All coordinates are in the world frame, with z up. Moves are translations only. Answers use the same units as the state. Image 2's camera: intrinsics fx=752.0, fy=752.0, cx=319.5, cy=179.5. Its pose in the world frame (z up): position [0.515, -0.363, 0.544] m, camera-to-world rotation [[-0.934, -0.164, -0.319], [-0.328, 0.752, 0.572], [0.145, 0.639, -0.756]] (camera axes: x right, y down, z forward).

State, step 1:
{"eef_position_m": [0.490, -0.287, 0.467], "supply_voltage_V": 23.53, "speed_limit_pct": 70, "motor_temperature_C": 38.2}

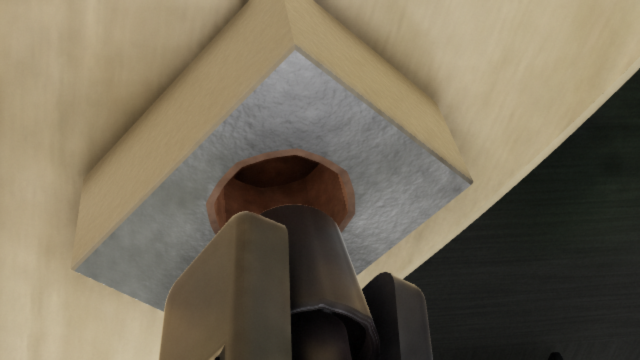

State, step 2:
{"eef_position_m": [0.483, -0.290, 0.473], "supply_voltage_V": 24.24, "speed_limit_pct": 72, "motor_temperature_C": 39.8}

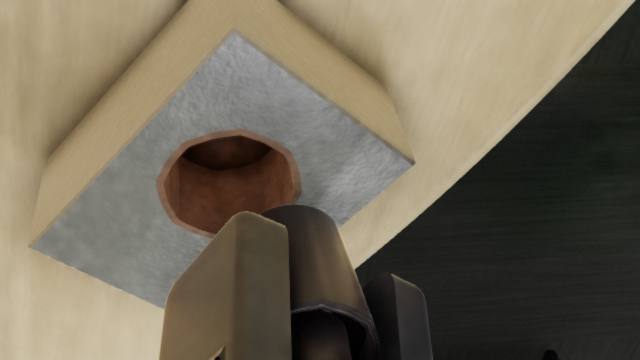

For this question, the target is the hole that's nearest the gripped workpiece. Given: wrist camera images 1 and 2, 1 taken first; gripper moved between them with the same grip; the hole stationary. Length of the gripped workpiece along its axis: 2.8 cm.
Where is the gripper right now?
[0.483, -0.290, 0.473]
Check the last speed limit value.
72%
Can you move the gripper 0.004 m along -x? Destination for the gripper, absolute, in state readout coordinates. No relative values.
[0.479, -0.290, 0.473]
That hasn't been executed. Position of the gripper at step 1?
[0.490, -0.287, 0.467]
